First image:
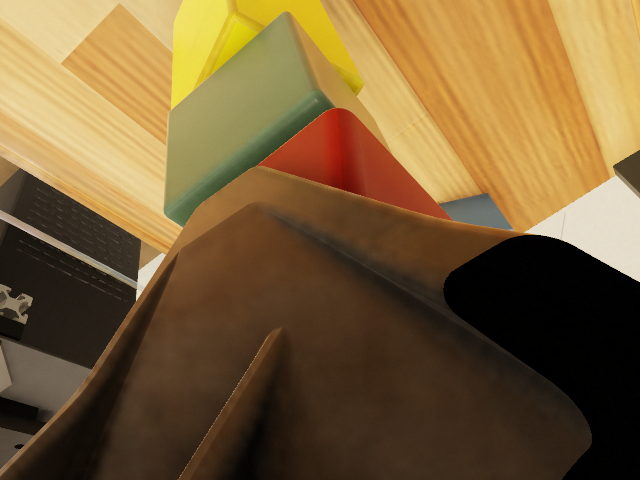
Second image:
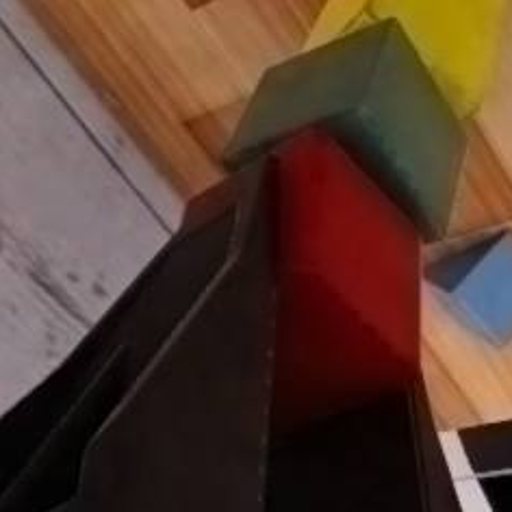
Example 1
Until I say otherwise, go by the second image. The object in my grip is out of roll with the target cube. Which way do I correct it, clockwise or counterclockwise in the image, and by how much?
Clockwise, by 5°.
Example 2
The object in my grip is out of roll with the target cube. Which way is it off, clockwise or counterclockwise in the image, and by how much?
Counterclockwise, by 5°.
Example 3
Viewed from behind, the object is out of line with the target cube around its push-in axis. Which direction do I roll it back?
Clockwise
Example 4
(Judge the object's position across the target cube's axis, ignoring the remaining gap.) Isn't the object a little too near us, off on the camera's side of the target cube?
No
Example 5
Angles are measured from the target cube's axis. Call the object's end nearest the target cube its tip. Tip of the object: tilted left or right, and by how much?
Left by 10°
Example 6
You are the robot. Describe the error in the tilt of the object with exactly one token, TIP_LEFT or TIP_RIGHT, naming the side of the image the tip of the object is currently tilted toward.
TIP_LEFT
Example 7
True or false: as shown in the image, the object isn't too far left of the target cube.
False
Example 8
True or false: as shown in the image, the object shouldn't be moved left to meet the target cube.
True
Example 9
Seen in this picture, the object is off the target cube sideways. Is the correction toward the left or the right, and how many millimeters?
Toward the right, 2.9 mm
